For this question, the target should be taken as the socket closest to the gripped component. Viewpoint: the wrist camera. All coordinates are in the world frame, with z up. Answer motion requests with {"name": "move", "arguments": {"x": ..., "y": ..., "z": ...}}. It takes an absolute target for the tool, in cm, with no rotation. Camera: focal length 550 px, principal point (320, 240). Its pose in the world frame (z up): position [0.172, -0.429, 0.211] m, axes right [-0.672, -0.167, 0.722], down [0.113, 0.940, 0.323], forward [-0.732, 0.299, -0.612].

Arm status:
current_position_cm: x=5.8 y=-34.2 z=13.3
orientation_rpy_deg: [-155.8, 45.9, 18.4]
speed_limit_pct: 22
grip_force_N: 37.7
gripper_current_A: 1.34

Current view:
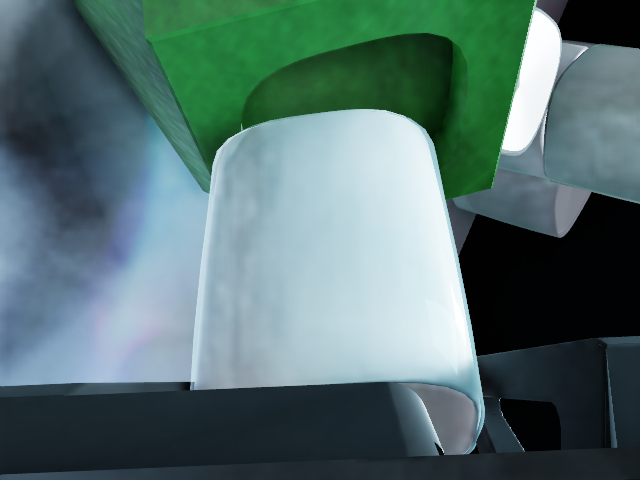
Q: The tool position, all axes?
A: x=5.8 y=-34.2 z=13.3

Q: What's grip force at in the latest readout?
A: 37.7 N

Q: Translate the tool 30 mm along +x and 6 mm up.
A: {"name": "move", "arguments": {"x": 8.8, "y": -34.2, "z": 13.9}}
